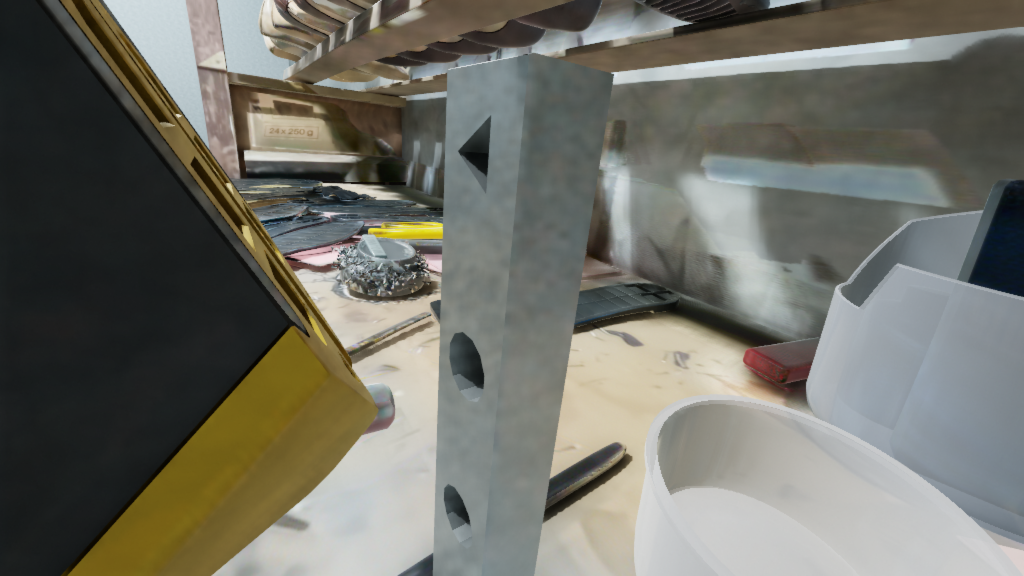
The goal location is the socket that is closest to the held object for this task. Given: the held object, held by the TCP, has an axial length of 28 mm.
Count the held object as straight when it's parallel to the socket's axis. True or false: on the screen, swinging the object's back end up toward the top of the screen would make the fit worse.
True

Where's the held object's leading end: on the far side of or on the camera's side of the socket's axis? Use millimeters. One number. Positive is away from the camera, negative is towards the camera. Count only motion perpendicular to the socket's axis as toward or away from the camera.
3

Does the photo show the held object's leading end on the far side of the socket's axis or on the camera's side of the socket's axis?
Far side

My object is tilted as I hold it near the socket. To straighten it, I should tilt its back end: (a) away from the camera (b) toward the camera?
a

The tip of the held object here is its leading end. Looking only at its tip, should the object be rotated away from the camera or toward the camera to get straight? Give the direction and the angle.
Toward the camera, 3.1°

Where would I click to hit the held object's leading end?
(388, 404)

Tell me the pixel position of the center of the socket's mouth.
(465, 366)

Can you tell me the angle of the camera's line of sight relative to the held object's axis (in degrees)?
72.4°

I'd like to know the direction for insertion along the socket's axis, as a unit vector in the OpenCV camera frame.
[0.81, -0.13, 0.57]

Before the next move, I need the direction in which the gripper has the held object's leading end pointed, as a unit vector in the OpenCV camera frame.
[0.80, -0.05, 0.60]

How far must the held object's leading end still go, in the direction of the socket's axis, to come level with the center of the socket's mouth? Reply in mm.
15 mm

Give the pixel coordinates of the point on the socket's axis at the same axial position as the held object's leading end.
(389, 387)

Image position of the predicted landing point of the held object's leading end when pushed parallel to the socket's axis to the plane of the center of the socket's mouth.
(463, 381)

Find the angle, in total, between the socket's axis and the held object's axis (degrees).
5.1°
